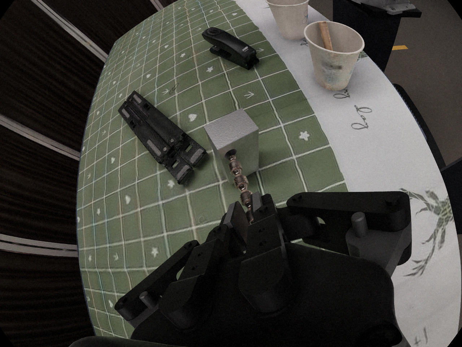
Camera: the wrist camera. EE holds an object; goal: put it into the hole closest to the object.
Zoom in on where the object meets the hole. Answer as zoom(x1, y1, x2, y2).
zoom(190, 140, 290, 240)
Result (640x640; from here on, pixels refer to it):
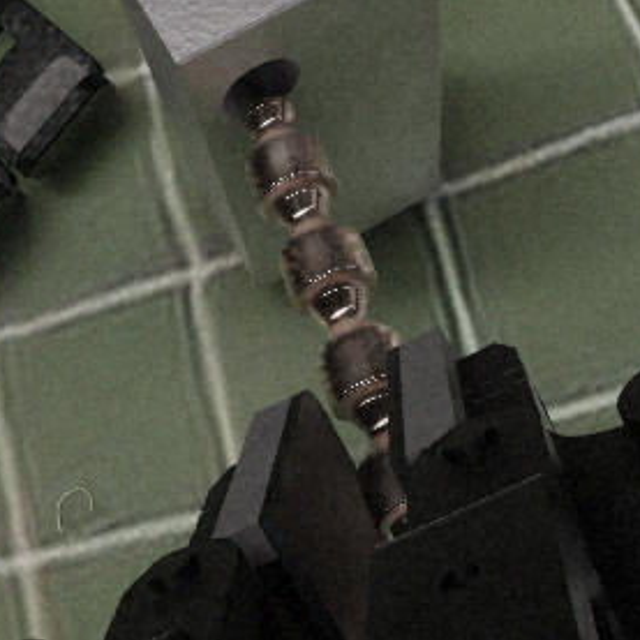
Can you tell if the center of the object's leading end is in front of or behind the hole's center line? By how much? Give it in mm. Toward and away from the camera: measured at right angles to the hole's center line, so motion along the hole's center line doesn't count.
behind, 5 mm
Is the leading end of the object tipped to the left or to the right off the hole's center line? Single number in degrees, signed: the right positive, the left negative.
+8.7
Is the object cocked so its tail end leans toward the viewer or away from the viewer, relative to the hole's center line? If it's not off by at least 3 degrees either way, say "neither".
toward
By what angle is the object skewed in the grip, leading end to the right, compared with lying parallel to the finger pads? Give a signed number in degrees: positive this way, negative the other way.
0.0
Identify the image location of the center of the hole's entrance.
(261, 88)
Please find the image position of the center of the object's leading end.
(266, 113)
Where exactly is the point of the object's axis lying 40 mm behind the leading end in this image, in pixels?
(357, 350)
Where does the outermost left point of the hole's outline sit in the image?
(224, 112)
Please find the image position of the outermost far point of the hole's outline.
(272, 106)
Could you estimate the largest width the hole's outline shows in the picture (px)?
88 px
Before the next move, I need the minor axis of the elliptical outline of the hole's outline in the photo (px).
43 px
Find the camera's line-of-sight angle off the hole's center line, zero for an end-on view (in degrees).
60.8 degrees
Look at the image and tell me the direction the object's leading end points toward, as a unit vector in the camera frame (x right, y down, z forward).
[-0.29, -0.79, 0.54]
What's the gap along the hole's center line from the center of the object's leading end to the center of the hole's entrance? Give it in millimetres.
1 mm
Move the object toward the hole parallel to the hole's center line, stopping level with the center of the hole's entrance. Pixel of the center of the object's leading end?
(262, 106)
